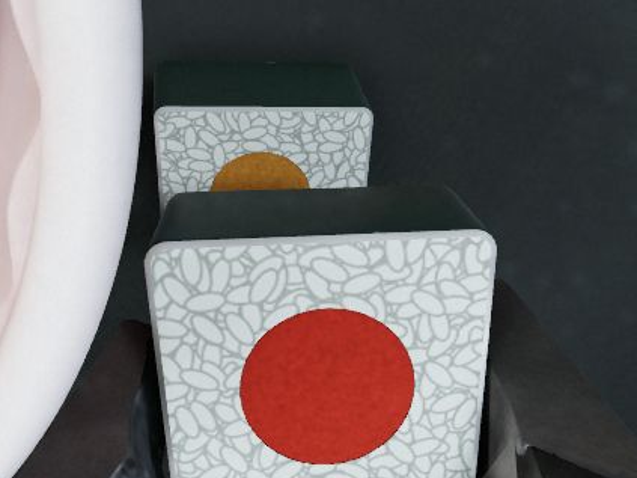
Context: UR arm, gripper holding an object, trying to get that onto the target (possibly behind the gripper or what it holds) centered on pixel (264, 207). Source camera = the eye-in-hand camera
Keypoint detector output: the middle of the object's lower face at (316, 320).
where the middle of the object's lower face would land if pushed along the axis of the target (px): (283, 181)
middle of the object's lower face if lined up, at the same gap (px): (292, 350)
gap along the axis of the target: 40.0 mm
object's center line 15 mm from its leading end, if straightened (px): (334, 394)
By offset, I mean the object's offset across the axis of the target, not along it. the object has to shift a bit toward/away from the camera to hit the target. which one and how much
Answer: away, 4.4 mm
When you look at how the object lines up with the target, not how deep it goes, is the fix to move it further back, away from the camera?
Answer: Yes
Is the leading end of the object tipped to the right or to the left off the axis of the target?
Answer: right
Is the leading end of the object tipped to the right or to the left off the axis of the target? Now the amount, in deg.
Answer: 3° right
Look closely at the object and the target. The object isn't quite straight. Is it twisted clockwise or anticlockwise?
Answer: anticlockwise
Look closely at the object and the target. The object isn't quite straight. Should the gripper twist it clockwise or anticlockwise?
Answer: clockwise
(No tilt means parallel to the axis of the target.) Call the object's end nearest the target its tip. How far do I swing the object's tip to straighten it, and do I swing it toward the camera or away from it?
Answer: 16°, toward the camera
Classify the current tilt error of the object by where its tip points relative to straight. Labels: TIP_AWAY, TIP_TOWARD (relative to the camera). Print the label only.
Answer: TIP_AWAY
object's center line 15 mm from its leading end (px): (322, 368)
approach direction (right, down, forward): [-0.16, -0.62, 0.77]
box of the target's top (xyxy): [150, 107, 377, 297]
